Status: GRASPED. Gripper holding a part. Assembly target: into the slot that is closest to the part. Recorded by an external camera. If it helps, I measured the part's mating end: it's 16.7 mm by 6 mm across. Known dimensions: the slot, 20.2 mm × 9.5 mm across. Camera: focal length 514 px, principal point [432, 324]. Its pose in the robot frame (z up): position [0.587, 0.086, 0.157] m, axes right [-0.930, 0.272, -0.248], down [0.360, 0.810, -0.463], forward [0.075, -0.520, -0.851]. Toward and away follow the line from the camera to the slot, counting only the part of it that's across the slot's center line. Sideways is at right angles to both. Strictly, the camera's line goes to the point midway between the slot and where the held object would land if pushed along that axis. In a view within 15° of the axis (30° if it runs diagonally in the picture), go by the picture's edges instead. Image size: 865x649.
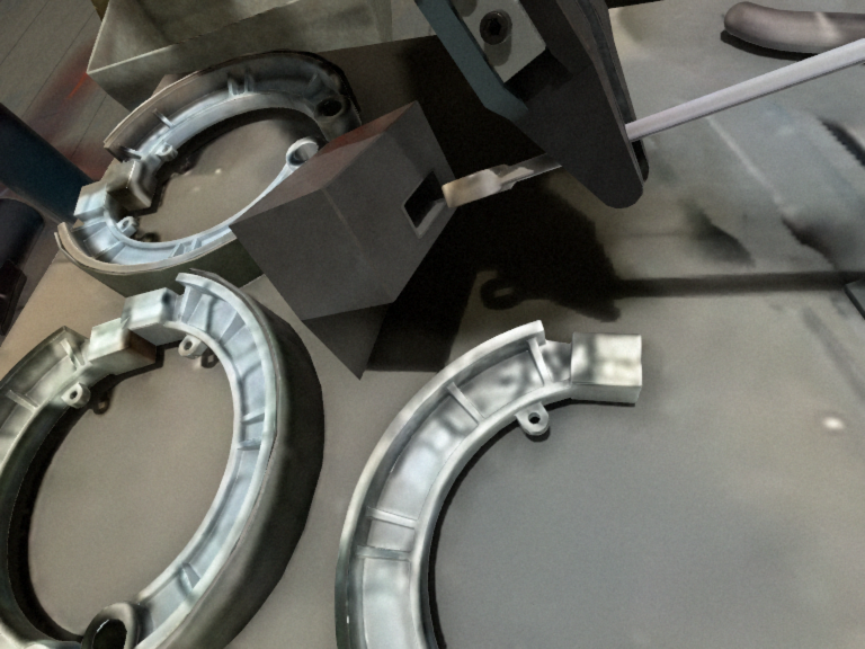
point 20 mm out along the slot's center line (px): [491, 180]
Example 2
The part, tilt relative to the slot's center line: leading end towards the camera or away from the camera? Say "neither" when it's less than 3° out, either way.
neither
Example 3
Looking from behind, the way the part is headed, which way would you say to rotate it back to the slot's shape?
Counterclockwise.
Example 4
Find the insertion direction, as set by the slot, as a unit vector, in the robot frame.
[0.84, -0.41, -0.34]
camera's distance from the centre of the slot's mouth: 14.2 cm
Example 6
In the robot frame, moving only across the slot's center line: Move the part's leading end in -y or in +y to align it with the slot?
-y
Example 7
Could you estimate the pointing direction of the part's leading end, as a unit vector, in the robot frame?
[0.84, -0.40, -0.36]
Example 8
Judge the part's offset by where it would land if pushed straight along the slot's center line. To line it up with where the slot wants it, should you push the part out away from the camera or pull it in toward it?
Push out
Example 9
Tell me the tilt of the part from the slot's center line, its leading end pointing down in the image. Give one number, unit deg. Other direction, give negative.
+1.4
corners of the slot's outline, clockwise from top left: [432, 169], [447, 198], [420, 236], [403, 205]
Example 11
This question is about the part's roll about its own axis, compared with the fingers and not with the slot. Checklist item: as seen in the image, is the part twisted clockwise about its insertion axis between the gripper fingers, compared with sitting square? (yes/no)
Yes
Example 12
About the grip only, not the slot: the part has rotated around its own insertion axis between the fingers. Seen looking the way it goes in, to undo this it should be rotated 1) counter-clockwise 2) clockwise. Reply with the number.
1
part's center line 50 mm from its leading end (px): [655, 123]
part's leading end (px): [449, 196]
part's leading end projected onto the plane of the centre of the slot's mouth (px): [422, 205]
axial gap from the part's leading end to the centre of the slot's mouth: 9 mm
